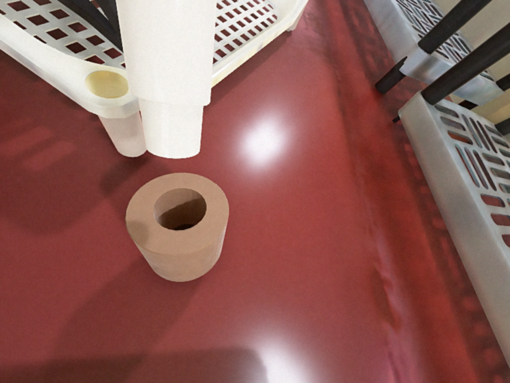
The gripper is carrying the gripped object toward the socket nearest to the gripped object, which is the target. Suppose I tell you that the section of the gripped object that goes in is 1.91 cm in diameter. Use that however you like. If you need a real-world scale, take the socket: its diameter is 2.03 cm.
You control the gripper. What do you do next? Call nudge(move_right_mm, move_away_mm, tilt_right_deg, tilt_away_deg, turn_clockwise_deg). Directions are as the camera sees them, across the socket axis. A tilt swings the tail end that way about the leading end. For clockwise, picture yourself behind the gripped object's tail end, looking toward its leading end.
nudge(-0.8, -2.5, -6, -17, 0)
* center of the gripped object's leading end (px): (174, 147)
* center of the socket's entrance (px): (180, 207)
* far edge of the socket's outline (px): (178, 188)
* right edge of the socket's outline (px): (206, 203)
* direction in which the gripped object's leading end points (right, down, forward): [-0.19, 0.82, 0.54]
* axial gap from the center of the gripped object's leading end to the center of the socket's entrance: 29 mm
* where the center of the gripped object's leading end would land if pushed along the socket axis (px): (182, 202)
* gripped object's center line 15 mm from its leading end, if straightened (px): (167, 98)
